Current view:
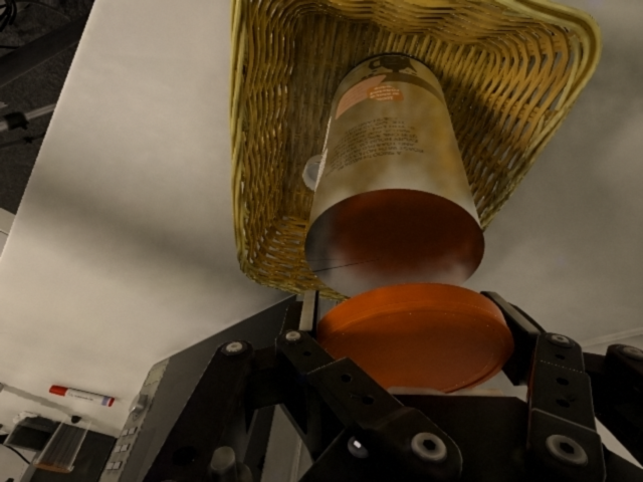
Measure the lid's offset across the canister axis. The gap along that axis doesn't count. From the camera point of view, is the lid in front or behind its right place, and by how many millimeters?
Behind, 22.6 mm
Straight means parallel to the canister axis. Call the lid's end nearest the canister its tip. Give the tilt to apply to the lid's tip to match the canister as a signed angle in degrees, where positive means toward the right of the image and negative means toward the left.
+6.8°
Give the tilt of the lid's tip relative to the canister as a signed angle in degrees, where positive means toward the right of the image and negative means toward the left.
-6.8°
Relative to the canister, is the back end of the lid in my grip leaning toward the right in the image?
Yes
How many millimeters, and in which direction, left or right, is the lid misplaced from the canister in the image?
4.5 mm, right
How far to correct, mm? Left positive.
4.5 mm
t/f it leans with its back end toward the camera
true
